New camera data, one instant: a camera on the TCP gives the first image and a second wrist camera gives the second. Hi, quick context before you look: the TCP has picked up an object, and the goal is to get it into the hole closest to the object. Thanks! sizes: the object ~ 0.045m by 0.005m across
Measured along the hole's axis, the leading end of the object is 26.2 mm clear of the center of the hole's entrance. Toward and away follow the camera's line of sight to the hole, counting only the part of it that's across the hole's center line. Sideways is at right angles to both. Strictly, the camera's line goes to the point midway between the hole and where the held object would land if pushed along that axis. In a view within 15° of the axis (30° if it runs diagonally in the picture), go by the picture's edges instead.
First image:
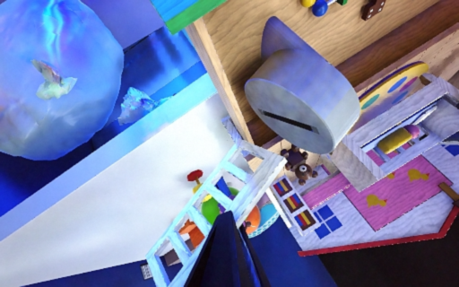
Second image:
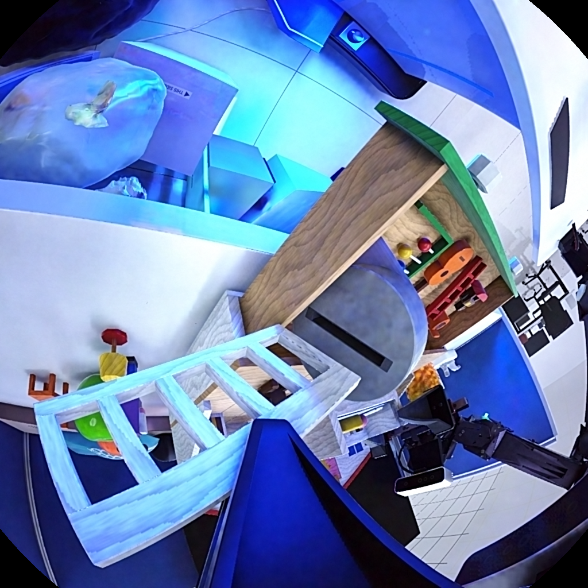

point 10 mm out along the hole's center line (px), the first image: [275, 130]
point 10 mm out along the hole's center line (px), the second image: [335, 343]
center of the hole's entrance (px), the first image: [284, 119]
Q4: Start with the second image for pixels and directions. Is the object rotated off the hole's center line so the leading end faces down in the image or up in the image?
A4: up
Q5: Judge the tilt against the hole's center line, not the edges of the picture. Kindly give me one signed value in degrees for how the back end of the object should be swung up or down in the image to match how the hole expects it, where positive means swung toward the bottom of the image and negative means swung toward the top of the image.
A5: -3°
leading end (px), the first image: [260, 148]
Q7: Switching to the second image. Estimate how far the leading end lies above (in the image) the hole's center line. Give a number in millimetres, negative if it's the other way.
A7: 0
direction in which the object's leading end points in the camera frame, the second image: [0.61, -0.15, 0.78]
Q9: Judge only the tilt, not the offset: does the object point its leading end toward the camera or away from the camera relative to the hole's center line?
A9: away
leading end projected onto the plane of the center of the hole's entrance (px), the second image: [345, 338]
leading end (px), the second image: [315, 353]
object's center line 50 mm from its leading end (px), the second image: [223, 405]
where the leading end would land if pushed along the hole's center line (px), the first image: [284, 120]
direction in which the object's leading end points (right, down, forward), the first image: [0.62, -0.77, 0.18]
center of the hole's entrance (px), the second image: [345, 337]
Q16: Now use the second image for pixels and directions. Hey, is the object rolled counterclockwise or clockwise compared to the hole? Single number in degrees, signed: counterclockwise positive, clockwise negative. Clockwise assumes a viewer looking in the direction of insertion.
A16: 1
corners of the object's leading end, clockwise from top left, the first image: [239, 138], [284, 156], [287, 161], [242, 141]
